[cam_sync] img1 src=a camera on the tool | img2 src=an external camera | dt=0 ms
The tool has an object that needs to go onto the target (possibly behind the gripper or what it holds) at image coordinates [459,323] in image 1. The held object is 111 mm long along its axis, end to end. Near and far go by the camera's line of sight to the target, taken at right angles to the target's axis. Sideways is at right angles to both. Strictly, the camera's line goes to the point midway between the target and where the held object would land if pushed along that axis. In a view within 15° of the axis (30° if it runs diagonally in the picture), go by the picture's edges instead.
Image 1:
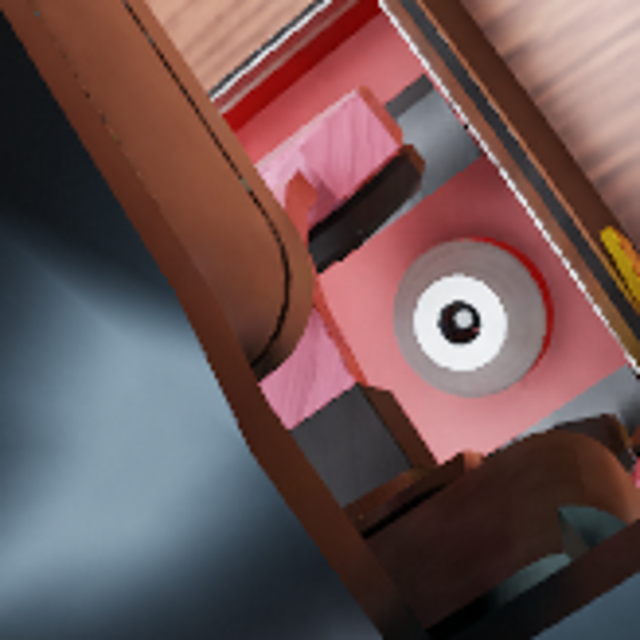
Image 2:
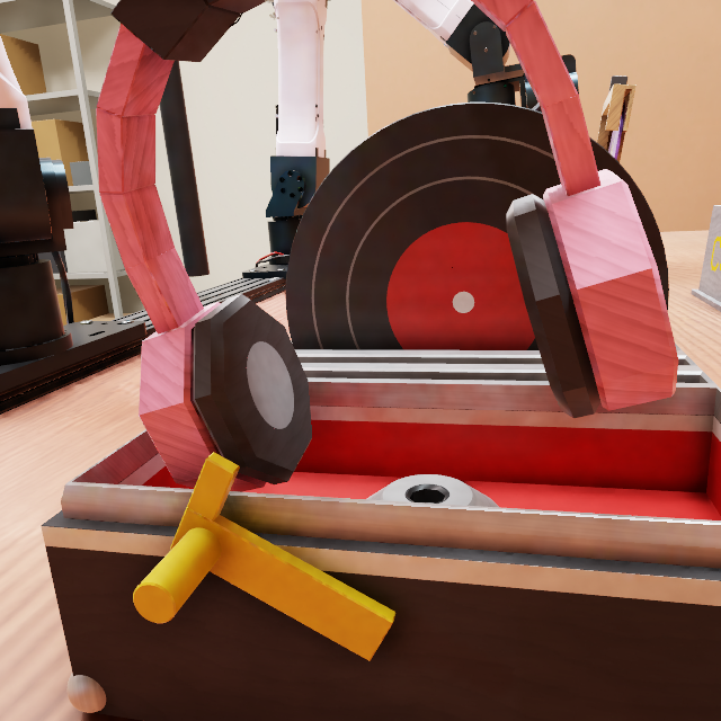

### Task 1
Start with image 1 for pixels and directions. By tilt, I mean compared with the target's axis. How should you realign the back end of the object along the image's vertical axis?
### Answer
Tilt it up

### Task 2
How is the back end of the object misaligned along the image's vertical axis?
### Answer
Tilted down

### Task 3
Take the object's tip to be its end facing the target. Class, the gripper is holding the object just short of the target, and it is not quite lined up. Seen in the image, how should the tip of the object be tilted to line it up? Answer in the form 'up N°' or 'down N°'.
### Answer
down 15°

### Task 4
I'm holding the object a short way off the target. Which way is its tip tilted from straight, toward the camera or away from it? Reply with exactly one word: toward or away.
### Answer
away

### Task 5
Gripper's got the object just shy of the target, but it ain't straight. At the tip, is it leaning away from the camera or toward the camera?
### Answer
Away
